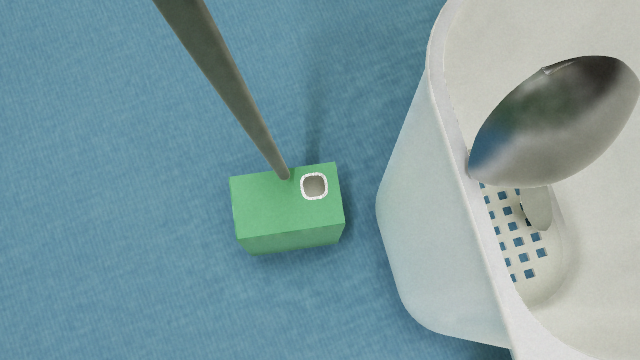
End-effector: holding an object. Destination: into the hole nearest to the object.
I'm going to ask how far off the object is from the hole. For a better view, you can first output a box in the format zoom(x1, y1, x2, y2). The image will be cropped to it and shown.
zoom(230, 140, 350, 260)
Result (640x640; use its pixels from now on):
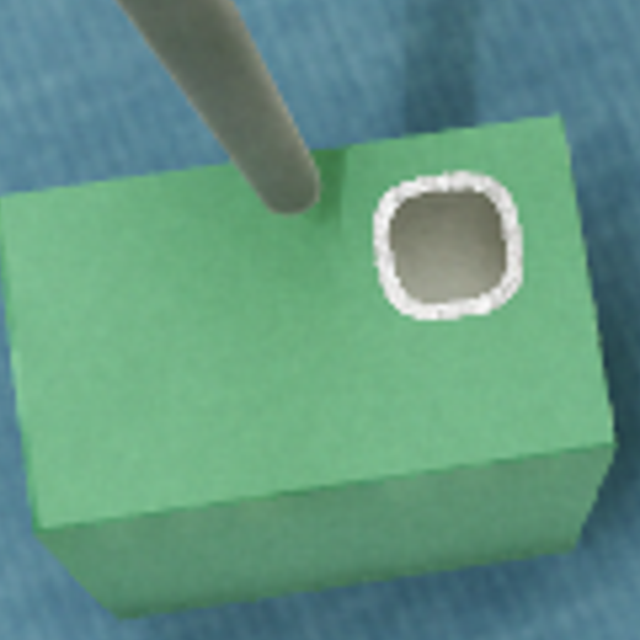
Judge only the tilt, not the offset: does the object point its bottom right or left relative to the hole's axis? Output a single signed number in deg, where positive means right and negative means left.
7
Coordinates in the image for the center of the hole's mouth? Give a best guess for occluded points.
(448, 245)
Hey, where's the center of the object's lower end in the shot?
(291, 189)
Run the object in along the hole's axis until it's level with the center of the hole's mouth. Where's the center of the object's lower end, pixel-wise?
(295, 208)
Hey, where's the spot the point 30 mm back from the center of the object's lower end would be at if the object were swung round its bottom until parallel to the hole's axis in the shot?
(266, 41)
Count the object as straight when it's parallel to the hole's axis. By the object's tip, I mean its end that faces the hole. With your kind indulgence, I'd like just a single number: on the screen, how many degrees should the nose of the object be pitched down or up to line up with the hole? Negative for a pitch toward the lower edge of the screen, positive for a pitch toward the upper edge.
+3°
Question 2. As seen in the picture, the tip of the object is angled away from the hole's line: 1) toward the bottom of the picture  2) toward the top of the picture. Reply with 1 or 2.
1
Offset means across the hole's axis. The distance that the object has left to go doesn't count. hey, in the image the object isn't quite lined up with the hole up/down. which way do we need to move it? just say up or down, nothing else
down
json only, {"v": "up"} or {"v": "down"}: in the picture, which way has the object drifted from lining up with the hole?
{"v": "up"}
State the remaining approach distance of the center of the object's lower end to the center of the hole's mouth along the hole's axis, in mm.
Unclear from nearly end-on: probably 0 to 9 mm. A side view would help.
